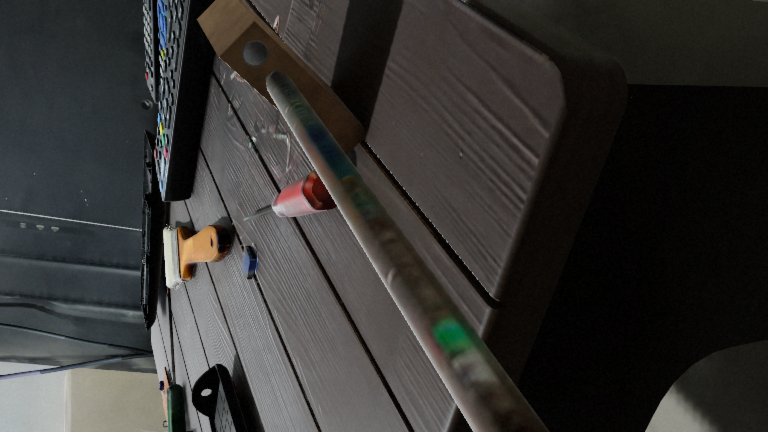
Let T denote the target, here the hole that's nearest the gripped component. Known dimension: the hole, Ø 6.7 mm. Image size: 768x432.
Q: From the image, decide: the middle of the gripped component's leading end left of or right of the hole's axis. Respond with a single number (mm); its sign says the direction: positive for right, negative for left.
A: -4.0
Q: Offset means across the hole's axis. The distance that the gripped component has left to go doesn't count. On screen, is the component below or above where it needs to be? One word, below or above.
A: above
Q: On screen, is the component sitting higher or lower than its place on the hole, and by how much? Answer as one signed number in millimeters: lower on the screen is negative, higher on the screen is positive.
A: +8.4 mm
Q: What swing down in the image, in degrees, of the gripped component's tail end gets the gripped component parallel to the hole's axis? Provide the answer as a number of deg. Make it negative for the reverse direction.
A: 7
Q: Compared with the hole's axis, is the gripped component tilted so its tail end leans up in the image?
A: Yes
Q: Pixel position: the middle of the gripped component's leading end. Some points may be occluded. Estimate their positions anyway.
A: (271, 73)
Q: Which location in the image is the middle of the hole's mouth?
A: (255, 53)
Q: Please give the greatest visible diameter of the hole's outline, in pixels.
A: 24 px
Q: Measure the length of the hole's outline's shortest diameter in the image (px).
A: 23 px
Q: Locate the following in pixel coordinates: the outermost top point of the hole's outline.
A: (254, 41)
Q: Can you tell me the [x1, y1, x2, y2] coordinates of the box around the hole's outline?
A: [243, 41, 267, 65]
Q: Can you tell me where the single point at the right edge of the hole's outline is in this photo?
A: (267, 51)
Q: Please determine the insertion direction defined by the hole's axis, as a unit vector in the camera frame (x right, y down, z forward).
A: [-0.37, -0.51, 0.77]
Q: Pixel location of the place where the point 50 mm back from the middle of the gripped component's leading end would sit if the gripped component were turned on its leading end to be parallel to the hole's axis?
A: (343, 175)
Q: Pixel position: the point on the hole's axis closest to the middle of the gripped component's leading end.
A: (290, 104)
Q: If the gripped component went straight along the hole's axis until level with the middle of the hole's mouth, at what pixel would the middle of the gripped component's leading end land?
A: (237, 25)
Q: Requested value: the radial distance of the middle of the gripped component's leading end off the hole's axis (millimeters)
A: 9.3 mm
